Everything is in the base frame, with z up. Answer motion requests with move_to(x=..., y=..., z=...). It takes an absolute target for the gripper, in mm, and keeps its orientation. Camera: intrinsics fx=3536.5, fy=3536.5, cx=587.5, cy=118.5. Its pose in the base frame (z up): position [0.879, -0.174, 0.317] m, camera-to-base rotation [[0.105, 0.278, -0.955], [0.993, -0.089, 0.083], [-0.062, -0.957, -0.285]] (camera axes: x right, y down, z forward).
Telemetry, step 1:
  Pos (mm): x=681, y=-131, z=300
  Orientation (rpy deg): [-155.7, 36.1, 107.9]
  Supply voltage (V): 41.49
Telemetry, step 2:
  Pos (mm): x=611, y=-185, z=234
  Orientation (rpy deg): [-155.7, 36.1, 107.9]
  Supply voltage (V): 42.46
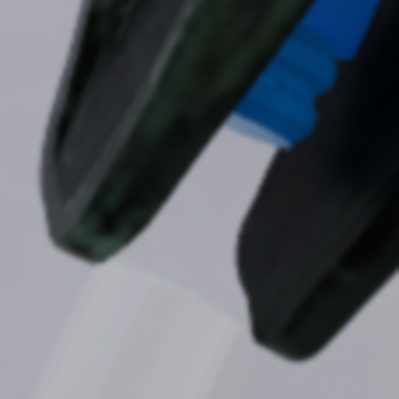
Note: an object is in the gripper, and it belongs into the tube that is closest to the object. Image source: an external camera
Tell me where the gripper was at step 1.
x=681, y=-131, z=300

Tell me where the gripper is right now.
x=611, y=-185, z=234
